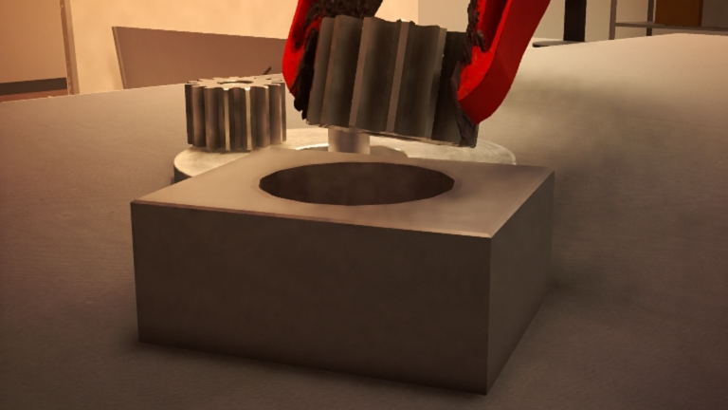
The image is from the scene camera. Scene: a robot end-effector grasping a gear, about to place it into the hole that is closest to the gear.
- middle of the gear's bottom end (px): [390, 135]
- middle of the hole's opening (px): [356, 181]
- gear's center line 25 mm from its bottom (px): [405, 34]
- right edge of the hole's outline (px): [455, 181]
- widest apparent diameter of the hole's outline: 195 px
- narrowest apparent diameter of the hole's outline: 43 px
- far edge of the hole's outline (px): [358, 161]
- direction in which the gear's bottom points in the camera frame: [-0.14, 0.99, 0.04]
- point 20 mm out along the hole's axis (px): [356, 98]
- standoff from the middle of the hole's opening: 9.8 mm
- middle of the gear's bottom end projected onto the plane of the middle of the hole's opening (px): [390, 175]

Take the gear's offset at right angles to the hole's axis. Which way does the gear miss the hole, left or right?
right

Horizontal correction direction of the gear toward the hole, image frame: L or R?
L

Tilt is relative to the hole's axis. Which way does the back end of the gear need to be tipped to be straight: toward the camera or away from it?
The back end needs to be tipped toward the camera.

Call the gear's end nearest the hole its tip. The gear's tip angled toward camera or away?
toward

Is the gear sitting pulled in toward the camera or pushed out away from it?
Pushed out away from the camera, 7.3 mm.

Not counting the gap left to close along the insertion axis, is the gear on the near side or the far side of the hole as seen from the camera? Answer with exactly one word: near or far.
far

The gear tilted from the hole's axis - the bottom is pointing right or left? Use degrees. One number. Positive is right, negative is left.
-8

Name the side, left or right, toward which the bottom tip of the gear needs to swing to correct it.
right
